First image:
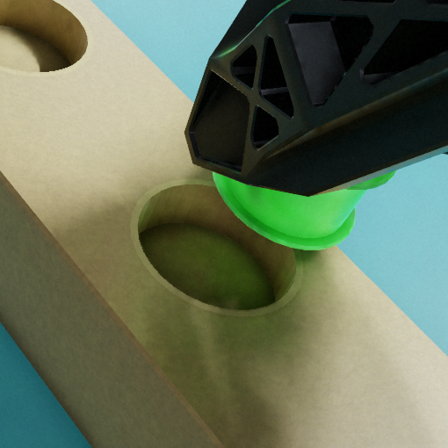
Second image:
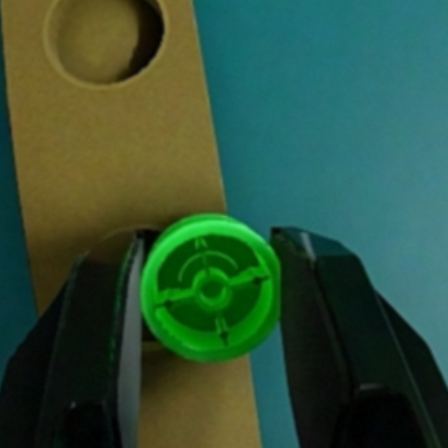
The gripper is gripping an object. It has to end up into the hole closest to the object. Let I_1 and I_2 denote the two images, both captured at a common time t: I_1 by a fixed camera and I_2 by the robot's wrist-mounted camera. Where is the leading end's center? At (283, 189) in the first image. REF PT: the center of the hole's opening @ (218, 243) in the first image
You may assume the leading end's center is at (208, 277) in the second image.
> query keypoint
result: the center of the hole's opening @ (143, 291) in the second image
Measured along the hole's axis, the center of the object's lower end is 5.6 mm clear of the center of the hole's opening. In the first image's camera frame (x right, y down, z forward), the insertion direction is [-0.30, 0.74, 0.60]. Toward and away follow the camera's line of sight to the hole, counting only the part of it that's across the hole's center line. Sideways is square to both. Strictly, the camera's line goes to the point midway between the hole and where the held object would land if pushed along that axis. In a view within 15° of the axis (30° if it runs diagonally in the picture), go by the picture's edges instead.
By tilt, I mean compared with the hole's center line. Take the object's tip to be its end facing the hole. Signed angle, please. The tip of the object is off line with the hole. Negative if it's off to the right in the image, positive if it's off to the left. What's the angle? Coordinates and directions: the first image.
4.4°
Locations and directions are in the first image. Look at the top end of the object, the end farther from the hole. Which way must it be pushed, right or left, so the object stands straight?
Left
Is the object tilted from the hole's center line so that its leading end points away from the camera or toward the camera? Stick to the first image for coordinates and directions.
Away
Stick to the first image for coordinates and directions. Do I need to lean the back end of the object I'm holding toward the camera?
No.
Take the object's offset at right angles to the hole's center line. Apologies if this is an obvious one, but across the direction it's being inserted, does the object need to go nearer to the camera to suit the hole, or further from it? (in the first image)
nearer
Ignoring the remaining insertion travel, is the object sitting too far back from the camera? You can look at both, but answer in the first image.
Yes.
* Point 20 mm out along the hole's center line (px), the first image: (261, 154)
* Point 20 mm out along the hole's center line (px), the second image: (134, 305)
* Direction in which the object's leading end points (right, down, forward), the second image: [-0.02, -0.06, 1.00]
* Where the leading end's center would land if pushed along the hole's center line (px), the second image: (207, 274)
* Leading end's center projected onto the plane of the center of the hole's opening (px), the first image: (271, 212)
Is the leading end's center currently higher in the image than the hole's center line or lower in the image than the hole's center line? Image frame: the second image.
Higher
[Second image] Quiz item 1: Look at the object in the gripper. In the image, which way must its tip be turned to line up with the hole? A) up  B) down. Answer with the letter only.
B
